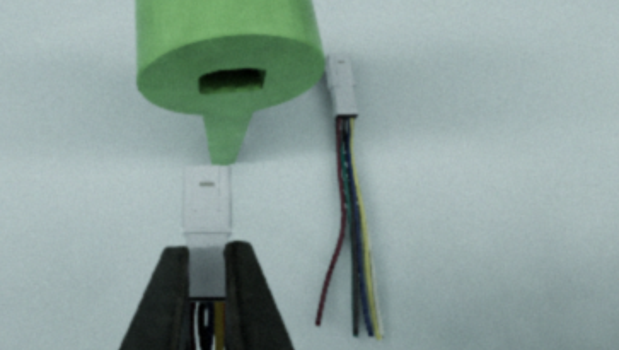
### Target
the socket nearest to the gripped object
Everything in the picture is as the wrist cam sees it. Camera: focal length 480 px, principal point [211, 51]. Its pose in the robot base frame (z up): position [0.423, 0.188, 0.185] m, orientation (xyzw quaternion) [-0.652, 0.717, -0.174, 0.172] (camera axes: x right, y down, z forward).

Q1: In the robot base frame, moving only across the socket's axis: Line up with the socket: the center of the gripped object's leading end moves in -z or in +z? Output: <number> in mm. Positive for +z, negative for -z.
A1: 2.6

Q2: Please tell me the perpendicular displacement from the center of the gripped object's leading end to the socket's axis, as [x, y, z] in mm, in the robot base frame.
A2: [0.0, -7.8, 2.6]

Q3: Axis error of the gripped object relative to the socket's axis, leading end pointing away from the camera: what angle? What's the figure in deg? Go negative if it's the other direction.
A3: 0.9

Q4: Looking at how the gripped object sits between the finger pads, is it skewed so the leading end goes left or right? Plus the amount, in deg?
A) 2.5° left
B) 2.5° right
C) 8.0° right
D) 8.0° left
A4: B

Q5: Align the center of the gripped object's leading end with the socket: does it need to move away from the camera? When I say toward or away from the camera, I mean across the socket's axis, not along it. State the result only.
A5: No

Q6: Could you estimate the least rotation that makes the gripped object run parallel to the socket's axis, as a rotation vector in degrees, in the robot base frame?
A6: [0, -1, 7]

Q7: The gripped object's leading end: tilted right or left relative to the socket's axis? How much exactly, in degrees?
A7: 7.2° right

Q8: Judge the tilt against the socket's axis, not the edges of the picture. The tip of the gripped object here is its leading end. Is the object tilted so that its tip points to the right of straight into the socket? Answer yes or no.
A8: yes

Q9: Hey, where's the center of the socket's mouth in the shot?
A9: [231, 81]

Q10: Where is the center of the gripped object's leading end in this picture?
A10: [207, 169]

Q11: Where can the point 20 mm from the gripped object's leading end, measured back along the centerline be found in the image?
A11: [203, 264]

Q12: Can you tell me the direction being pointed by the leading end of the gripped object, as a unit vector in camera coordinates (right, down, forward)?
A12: [0.04, -0.88, 0.48]

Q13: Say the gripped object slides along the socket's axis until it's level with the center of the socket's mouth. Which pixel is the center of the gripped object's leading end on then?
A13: [200, 88]

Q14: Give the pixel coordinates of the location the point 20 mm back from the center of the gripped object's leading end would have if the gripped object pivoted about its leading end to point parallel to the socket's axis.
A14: [215, 263]
